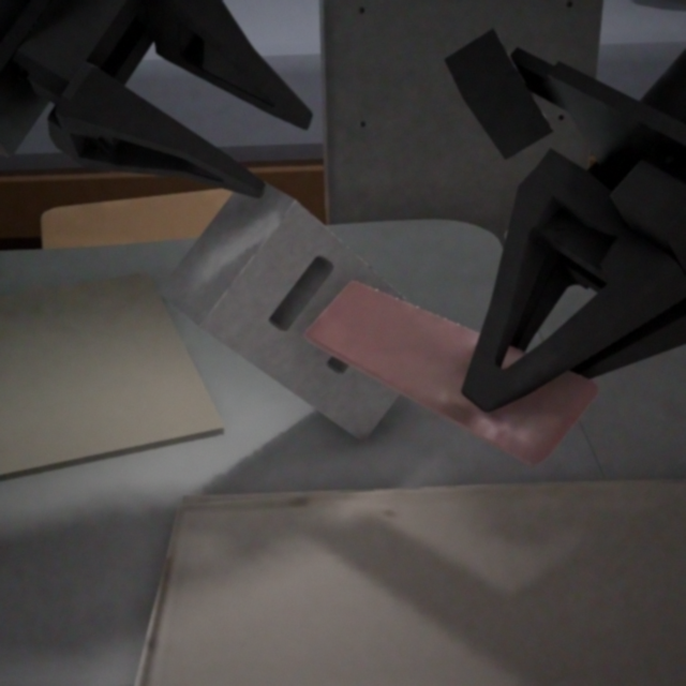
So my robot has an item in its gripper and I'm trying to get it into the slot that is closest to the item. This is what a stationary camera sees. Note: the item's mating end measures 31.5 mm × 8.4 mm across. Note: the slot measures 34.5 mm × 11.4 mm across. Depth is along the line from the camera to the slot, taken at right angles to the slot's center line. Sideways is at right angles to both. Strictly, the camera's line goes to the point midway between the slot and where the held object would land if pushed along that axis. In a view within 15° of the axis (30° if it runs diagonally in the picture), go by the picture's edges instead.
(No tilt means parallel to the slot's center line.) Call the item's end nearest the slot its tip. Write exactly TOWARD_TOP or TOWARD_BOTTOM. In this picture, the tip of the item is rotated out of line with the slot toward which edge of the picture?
TOWARD_BOTTOM
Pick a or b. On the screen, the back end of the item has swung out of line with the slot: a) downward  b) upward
b
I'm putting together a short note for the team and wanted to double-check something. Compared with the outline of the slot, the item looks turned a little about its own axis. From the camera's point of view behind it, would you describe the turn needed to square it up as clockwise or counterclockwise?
Counterclockwise
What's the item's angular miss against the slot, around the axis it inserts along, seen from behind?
13 degrees clockwise
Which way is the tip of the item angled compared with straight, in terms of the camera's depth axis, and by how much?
Toward the camera, 8°
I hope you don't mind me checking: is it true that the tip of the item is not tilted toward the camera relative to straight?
No
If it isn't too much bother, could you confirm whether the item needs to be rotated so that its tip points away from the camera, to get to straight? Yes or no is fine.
Yes
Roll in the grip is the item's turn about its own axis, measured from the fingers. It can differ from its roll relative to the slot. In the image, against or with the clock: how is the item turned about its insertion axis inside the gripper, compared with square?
with the clock
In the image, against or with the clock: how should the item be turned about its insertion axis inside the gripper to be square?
against the clock
